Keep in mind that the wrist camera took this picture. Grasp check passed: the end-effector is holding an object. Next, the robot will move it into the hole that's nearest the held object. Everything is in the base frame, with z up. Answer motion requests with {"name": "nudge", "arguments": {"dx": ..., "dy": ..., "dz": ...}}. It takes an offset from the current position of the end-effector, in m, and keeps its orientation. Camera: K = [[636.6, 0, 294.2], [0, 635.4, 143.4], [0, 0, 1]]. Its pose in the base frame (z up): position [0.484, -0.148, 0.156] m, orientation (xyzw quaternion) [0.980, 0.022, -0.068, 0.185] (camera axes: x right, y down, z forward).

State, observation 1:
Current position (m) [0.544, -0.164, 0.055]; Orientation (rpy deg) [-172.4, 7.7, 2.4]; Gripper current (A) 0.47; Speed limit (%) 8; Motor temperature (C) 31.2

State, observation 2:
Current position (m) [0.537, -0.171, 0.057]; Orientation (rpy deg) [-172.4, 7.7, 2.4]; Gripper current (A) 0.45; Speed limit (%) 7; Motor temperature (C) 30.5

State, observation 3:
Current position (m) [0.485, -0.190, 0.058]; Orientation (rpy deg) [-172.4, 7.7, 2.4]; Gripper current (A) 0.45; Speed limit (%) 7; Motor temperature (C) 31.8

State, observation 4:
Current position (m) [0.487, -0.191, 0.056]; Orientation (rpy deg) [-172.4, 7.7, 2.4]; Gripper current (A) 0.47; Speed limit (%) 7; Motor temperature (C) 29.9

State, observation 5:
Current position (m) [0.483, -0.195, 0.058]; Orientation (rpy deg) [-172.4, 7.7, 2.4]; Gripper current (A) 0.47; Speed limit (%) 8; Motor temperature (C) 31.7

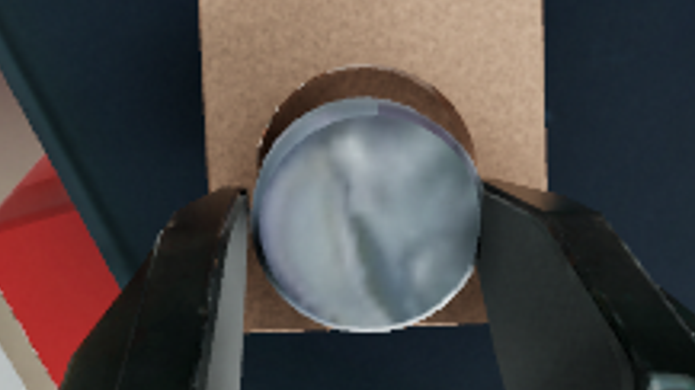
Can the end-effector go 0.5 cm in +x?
{"name": "nudge", "arguments": {"dx": 0.005, "dy": 0.000, "dz": 0.000}}
